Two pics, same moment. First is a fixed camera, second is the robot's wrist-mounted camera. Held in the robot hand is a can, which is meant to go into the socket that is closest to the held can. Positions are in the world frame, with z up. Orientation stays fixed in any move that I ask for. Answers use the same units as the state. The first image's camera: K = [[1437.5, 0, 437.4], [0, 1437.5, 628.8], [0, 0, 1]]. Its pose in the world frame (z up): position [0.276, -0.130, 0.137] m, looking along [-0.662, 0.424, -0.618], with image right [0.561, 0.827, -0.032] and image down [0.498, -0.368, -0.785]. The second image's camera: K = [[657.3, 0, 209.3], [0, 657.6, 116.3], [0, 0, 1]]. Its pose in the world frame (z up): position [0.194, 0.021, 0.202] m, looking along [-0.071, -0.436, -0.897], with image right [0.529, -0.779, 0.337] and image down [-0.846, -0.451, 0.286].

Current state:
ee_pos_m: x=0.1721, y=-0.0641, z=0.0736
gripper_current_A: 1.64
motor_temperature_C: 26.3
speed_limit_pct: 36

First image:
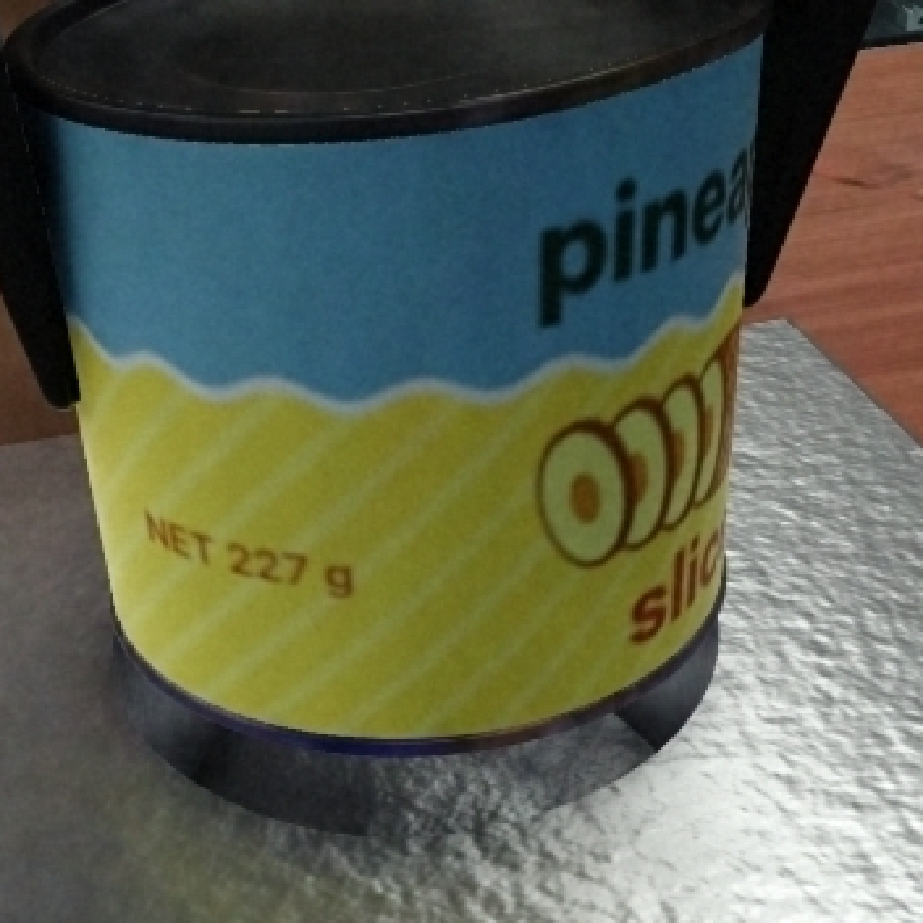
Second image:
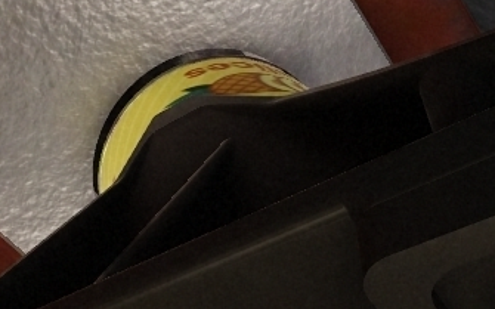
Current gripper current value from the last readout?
1.64 A
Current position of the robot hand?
x=0.1721, y=-0.0641, z=0.0736
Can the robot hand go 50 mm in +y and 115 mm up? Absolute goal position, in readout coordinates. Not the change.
x=0.1721, y=-0.0141, z=0.1886
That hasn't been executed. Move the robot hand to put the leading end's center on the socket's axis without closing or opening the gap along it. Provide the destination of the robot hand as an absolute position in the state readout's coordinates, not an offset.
x=0.1720, y=-0.0646, z=0.0736
